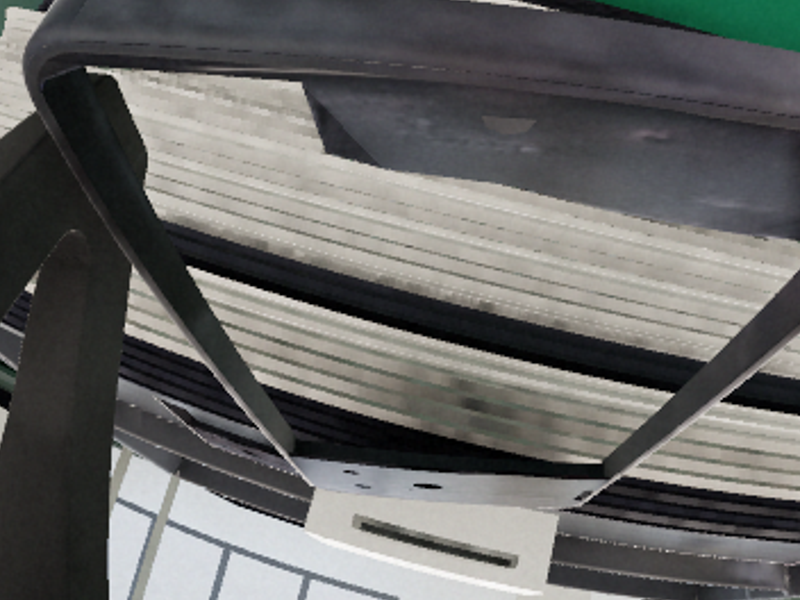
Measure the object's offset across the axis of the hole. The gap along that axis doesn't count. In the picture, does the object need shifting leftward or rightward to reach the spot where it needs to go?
It needs shifting leftward.
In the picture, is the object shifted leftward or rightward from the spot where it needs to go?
It's shifted rightward.
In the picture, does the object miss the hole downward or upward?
It misses upward in the picture.
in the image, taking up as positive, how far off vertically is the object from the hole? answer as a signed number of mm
+4.2 mm
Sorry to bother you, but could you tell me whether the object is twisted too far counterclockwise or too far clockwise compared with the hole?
Counterclockwise
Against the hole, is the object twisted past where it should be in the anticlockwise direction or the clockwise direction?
anticlockwise
